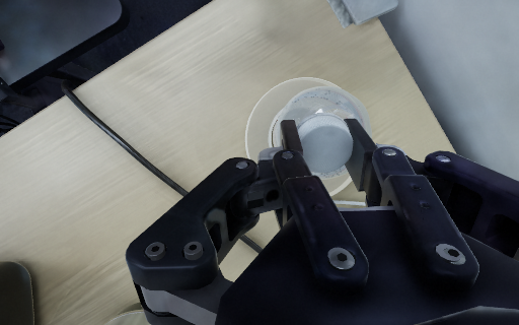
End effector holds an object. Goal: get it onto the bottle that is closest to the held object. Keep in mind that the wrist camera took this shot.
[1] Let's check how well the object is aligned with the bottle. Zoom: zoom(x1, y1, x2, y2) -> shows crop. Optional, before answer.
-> zoom(240, 100, 380, 240)
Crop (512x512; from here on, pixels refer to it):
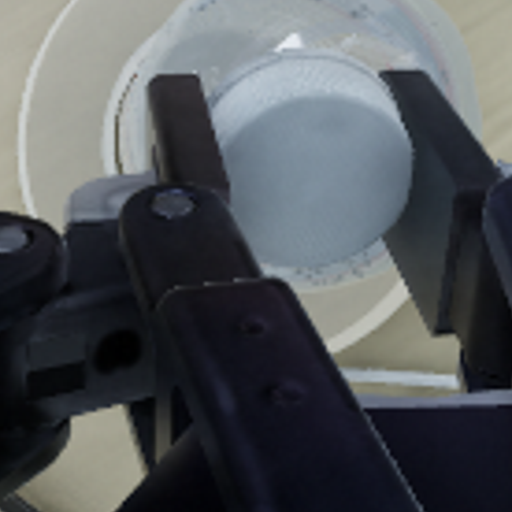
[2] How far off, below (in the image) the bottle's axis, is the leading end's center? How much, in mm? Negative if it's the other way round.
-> 4.4
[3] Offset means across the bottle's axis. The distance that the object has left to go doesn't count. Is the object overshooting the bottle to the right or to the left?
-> left
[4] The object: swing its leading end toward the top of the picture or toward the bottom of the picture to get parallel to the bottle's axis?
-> down
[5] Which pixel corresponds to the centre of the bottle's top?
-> (360, 113)
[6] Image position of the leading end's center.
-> (294, 142)
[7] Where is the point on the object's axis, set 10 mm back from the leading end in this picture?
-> (307, 177)
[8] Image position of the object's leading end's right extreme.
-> (397, 140)
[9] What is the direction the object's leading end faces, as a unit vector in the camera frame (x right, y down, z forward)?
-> [-0.02, -0.53, 0.85]
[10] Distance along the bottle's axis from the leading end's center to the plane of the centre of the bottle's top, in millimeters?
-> Hard to tell from nearly end-on: roughly 2 to 21 mm. A side view would settle it.
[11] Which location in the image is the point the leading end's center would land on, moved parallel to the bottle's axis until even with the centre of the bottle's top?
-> (279, 143)
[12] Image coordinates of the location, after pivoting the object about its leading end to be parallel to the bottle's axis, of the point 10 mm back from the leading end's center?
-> (307, 141)
